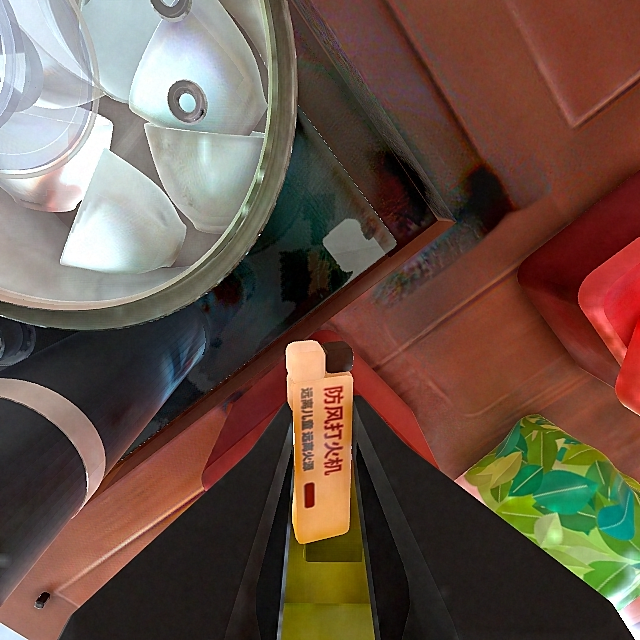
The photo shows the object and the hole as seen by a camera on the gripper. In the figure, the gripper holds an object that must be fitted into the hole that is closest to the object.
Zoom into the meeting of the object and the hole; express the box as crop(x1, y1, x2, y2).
crop(200, 340, 470, 610)
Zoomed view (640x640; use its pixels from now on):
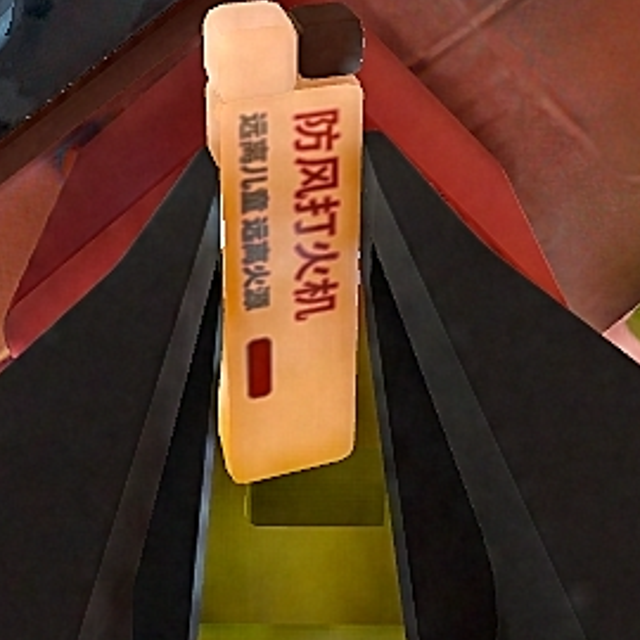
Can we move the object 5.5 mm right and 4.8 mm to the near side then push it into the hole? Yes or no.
No. Turn the object 14.5° clockwise, as seen from its rear end. Then make that move, and slide it straight in.
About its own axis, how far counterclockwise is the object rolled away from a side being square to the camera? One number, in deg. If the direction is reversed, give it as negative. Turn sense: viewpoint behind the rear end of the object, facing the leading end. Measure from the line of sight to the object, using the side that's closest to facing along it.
14.6
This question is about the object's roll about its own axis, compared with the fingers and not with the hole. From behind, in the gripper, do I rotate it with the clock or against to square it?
with
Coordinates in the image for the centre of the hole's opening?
(321, 485)
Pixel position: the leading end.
(286, 448)
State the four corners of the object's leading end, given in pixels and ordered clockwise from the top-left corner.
(220, 435), (334, 409), (354, 461), (232, 491)
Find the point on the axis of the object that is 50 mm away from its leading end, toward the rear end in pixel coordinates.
(284, 164)
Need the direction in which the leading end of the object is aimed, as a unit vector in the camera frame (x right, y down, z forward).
[0.01, 0.95, 0.30]
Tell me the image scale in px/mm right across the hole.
6.7
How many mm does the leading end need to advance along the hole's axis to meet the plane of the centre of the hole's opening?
1.2 mm
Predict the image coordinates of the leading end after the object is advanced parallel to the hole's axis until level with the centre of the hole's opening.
(286, 454)
